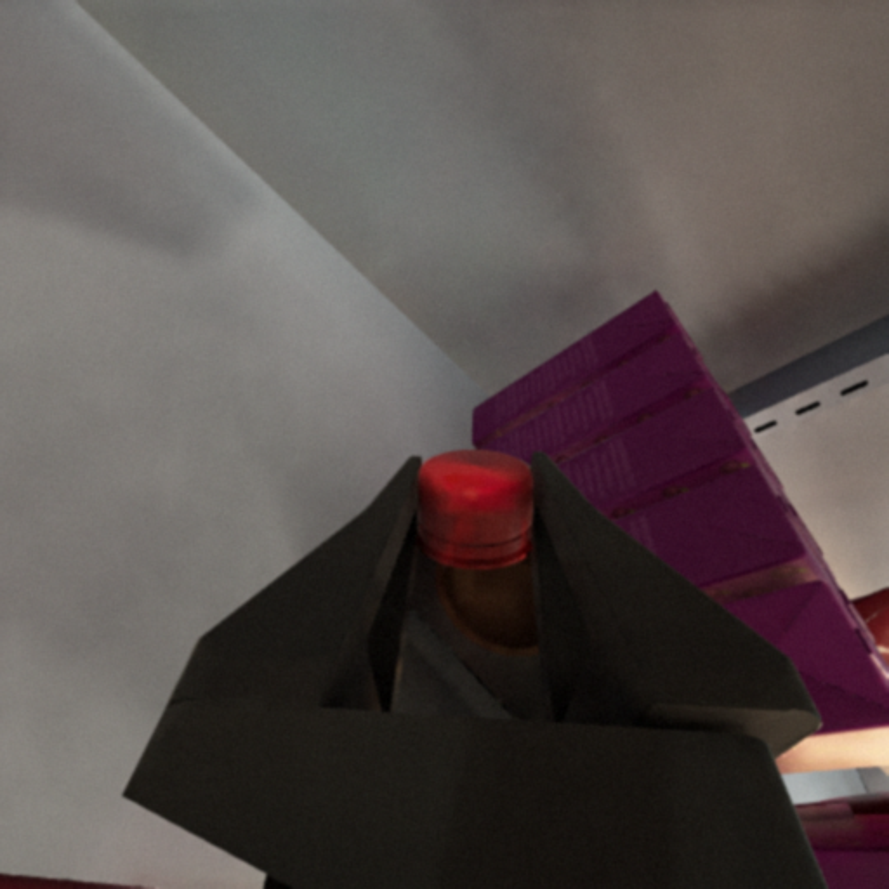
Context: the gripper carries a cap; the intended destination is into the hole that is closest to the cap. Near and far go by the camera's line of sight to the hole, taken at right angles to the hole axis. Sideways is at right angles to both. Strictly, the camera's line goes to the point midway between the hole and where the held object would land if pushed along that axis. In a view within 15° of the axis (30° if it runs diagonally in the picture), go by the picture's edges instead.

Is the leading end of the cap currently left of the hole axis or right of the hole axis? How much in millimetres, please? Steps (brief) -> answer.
Leading end at [474, 536], hole at [506, 582]
Gap along the axis ≈ 17.2 mm
Pushed straight in, it lands at [461, 569]
Its miss has a component of 46.6 px left
Scale that way ≈ 3.41 px/mm
Offset = 46.6 / 3.41 = 13.7 mm
So: left, 13.7 mm
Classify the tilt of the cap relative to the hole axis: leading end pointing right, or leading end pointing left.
right
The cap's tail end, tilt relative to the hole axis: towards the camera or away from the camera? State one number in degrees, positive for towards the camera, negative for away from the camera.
-20
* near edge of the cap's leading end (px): [447, 567]
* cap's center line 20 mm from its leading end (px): [475, 468]
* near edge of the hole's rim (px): [482, 638]
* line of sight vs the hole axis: 34°
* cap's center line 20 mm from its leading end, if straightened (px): [493, 490]
